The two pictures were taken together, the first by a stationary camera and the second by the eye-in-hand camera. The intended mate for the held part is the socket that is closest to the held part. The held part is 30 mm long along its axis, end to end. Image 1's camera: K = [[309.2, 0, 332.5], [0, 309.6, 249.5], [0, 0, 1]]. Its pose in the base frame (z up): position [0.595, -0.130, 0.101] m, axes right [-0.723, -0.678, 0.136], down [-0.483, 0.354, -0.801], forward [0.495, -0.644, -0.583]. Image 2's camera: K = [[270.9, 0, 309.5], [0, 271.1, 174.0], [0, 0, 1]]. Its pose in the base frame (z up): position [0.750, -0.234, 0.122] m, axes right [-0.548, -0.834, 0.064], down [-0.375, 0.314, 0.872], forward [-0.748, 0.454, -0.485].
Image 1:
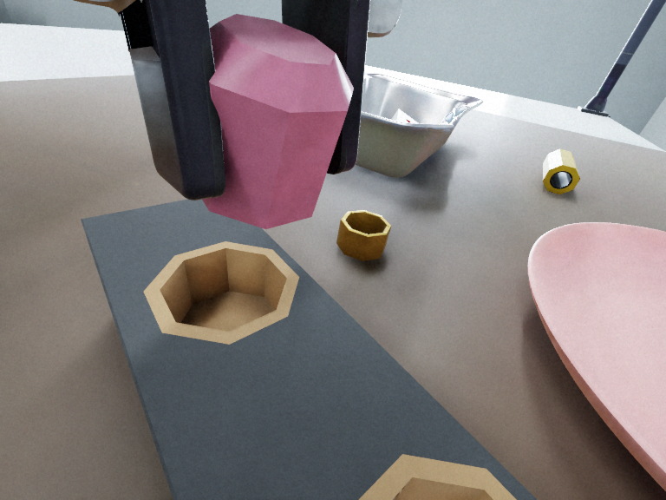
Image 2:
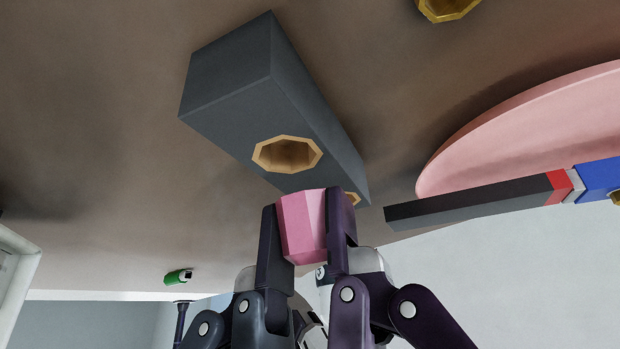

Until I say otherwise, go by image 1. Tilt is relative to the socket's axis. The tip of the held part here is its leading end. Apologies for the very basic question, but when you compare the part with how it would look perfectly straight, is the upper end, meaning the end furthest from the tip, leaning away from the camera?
No
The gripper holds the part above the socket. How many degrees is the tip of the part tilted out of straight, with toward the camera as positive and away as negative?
-13°
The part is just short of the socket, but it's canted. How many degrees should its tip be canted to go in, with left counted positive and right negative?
-6°
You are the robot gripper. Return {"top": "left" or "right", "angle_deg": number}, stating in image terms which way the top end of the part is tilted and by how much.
{"top": "right", "angle_deg": 6}
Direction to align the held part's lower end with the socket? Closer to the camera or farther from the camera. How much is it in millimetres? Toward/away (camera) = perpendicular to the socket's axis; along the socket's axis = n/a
5 mm closer
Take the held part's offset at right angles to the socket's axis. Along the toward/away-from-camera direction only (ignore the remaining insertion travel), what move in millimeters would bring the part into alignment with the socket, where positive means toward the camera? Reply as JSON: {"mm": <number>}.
{"mm": 5}
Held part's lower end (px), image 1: [259, 183]
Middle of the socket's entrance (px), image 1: [227, 283]
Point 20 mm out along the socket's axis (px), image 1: [221, 218]
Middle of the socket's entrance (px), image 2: [287, 156]
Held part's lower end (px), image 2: [305, 196]
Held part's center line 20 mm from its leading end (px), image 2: [313, 239]
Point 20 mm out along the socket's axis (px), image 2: [288, 189]
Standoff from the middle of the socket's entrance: 27 mm
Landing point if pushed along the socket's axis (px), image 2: [303, 150]
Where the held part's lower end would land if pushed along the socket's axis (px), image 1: [259, 270]
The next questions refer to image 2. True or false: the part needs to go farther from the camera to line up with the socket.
True
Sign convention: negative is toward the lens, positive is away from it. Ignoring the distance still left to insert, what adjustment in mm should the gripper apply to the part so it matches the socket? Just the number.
5
